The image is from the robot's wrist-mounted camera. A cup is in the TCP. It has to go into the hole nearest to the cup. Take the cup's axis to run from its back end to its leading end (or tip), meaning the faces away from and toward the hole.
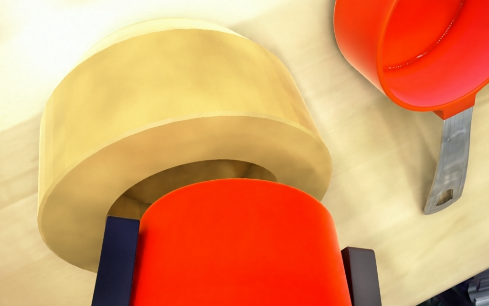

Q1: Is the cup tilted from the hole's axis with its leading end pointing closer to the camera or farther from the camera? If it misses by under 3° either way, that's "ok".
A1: ok
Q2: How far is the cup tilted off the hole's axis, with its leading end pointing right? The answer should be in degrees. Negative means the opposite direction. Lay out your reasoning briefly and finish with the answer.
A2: Leading end at [237, 227]
20 mm back along its center line: [237, 302]
If it were straight, that would be at [257, 300]
The difference has a component of 20.9 px left
At about 4.21 px/mm, that's 20.9 / 4.21 = 5.0 mm
Its back end leans asin(5.0 / 20) = 14° that way, so its leading end points right
=> +14
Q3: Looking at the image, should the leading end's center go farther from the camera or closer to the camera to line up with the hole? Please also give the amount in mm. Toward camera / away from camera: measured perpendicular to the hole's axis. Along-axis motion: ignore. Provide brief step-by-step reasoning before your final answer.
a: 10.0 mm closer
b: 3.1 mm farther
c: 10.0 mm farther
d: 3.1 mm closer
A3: Leading end at [237, 227], hole at [197, 214]
Gap along the axis ≈ 12.6 mm
Pushed straight in, it lands at [226, 188]
Its miss has a component of 17.6 px closer to the camera
Scale that way ≈ 1.76 px/mm
Offset = 17.6 / 1.76 = 10.0 mm
=> c
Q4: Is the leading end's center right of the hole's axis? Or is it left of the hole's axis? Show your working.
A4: Leading end at [237, 227], hole at [197, 214]
Gap along the axis ≈ 12.6 mm
Pushed straight in, it lands at [226, 188]
Its miss has a component of 34.5 px right
Scale that way ≈ 3.44 px/mm
Offset = 34.5 / 3.44 = 10.0 mm
=> right
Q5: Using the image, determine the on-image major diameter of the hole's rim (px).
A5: 180 px
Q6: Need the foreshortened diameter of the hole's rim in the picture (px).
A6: 89 px
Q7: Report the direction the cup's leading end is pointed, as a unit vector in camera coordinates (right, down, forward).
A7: [-0.01, -0.79, 0.62]
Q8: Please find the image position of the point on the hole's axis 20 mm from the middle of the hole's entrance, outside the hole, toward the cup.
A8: [211, 277]
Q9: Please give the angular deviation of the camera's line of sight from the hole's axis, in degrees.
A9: 60°
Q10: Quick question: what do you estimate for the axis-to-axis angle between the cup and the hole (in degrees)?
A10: 14°
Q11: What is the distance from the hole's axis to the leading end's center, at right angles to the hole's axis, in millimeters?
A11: 14.2 mm
